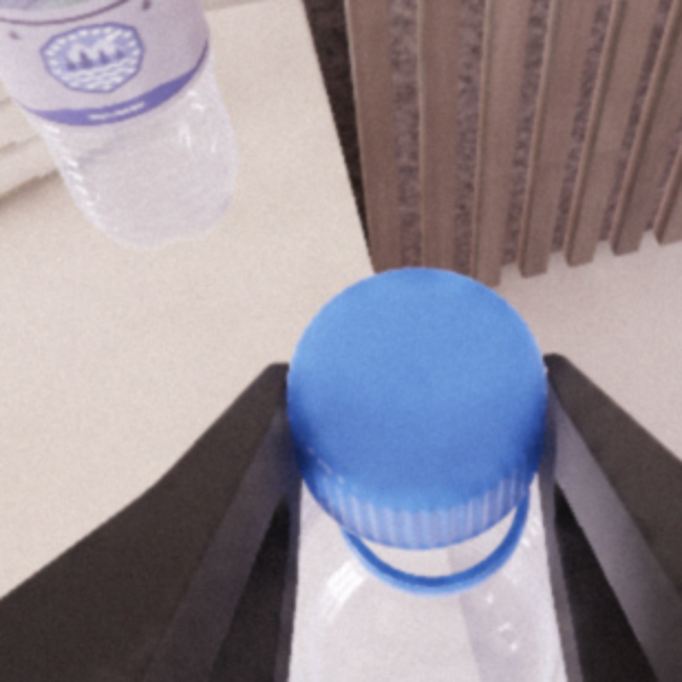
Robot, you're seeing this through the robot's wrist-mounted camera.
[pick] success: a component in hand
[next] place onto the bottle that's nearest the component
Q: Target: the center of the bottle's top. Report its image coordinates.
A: (432, 462)
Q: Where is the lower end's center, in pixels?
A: (418, 423)
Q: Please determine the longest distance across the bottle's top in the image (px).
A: 183 px
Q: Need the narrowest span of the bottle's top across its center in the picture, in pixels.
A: 178 px
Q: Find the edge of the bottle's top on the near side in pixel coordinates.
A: (432, 558)
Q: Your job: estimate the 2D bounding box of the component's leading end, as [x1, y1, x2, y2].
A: [293, 313, 543, 551]
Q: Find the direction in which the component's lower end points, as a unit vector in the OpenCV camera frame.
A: [0.02, 0.60, 0.80]
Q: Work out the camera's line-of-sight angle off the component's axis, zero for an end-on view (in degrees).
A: 22 deg
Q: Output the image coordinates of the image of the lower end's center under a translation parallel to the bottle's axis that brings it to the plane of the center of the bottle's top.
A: (419, 485)
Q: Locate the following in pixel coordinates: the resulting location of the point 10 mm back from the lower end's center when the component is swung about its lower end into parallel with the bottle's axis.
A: (417, 390)
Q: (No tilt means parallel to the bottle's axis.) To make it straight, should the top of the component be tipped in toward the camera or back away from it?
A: It should be tipped 2 degrees in toward the camera.
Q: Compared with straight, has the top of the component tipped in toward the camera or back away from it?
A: It has tipped 2 degrees back away from the camera.
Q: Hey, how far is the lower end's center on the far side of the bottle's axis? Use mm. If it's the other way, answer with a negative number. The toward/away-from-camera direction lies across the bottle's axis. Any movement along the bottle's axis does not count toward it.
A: -3.1
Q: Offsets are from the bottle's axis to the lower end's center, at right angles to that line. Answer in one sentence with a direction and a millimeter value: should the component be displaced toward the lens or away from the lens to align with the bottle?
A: It should be displaced 3.1 mm away from the lens.
